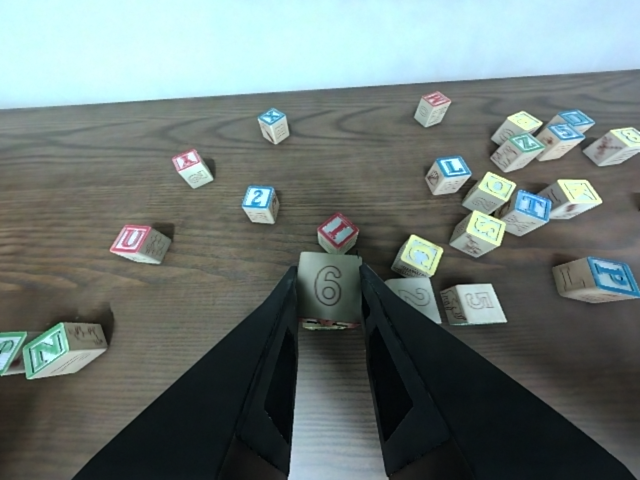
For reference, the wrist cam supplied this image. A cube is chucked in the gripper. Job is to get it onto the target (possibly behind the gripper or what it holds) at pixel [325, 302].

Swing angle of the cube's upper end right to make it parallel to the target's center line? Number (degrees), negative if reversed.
0
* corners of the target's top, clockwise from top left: (304, 280), (345, 279), (348, 326), (302, 327)
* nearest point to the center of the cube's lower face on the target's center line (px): (324, 296)
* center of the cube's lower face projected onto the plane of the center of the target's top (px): (328, 302)
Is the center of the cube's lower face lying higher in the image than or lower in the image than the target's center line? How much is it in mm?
lower, 0.3 mm
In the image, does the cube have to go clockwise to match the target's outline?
No.
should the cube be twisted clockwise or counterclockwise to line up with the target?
counterclockwise
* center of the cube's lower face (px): (328, 297)
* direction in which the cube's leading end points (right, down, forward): [0.04, 0.46, 0.89]
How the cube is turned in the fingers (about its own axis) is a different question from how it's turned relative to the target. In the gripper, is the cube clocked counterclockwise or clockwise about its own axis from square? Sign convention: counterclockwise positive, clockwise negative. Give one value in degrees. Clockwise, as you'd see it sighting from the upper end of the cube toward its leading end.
-8
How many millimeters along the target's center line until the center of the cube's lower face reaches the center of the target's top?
Unclear when looking along the axis: roughly 17 to 32 mm. A look from the side would help.
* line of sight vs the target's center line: 8°
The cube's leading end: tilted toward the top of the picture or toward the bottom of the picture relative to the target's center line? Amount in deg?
down, 1°
